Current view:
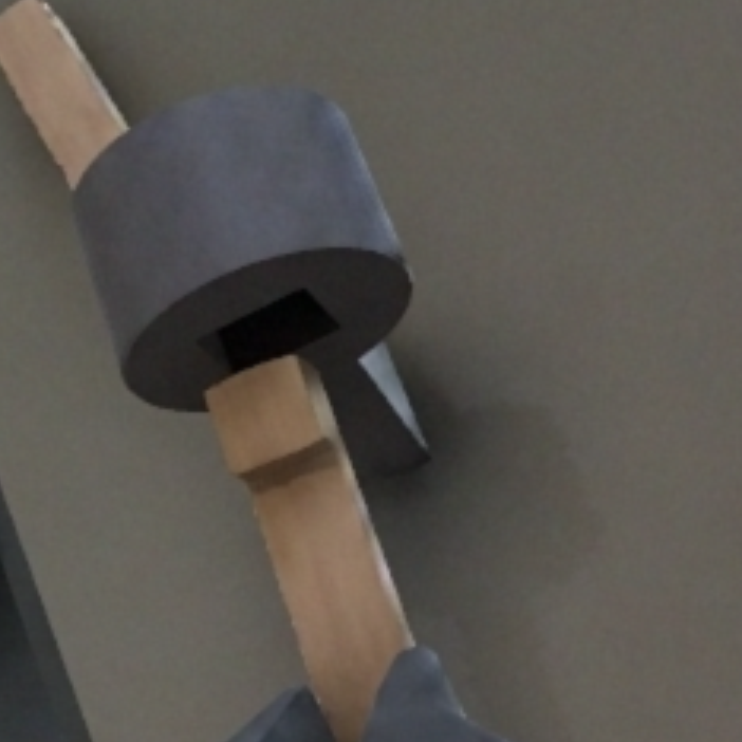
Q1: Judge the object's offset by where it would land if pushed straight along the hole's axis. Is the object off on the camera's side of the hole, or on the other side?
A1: the other side

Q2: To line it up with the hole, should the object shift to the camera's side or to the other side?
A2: the camera's side

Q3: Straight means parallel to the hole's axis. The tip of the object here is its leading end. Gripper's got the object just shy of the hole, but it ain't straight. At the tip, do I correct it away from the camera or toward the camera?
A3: Away

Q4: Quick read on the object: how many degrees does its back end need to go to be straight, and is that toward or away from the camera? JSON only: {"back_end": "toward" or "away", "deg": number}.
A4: {"back_end": "toward", "deg": 7}

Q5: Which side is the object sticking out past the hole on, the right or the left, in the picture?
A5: left

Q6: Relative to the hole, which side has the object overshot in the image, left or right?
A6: Left

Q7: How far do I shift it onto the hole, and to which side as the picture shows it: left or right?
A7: 3 mm to the right
